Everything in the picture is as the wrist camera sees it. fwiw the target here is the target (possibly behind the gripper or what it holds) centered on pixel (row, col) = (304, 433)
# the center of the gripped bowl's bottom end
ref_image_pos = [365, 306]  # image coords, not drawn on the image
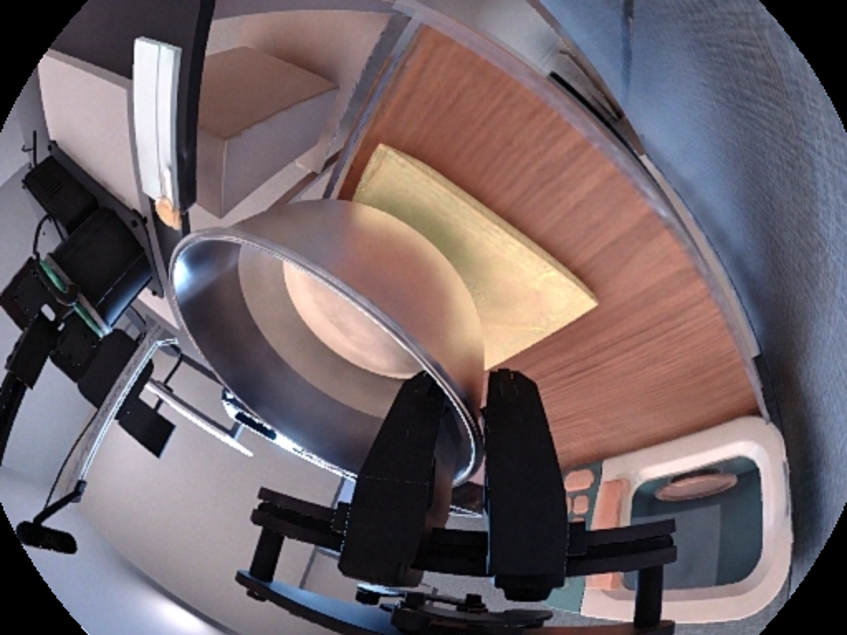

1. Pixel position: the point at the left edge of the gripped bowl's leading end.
[282, 258]

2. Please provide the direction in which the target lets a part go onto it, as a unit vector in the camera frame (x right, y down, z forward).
[0.28, -0.74, 0.61]

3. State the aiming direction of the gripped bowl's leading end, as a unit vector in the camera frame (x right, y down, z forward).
[0.35, -0.64, 0.69]

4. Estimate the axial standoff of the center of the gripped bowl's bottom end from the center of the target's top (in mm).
20 mm

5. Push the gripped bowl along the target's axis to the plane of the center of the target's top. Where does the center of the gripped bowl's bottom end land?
[383, 273]

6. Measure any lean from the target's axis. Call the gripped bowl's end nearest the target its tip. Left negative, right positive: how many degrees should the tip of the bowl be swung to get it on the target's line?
-6°

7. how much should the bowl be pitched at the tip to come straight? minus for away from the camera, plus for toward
+6°

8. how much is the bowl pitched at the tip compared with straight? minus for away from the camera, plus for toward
-6°

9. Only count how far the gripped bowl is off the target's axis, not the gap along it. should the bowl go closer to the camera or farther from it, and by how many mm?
farther from the camera, 5 mm

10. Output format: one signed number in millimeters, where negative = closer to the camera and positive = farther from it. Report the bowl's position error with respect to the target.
-5
